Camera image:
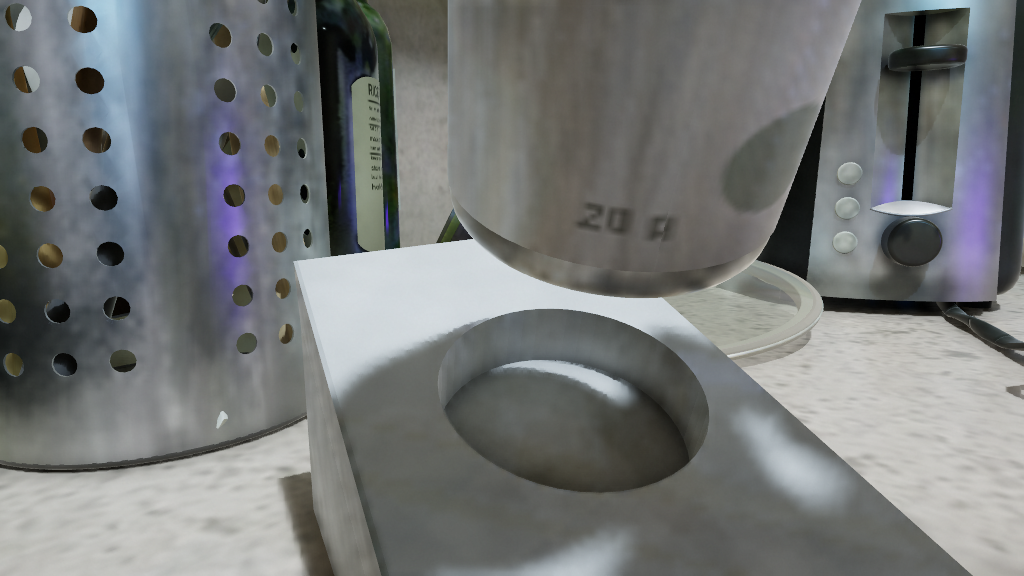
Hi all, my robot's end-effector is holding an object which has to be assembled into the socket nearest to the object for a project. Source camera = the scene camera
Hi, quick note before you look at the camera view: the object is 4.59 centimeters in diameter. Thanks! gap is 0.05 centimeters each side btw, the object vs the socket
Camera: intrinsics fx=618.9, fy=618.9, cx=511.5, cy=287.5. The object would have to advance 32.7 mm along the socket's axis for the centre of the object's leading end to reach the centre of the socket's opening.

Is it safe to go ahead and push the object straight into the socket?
No. Tilt the object's rear end 5° away from the camera, pivoting on its leading end. Then push it straight in.
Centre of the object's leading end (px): [603, 214]
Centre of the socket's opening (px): [572, 383]
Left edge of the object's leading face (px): [461, 191]
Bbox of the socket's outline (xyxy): [437, 308, 708, 492]
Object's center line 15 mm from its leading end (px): [621, 116]
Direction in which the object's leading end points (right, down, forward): [-0.06, 0.79, 0.60]
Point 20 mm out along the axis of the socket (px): [590, 287]
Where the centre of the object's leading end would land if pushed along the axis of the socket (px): [573, 383]
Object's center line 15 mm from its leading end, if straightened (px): [622, 113]
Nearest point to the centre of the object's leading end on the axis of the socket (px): [603, 214]
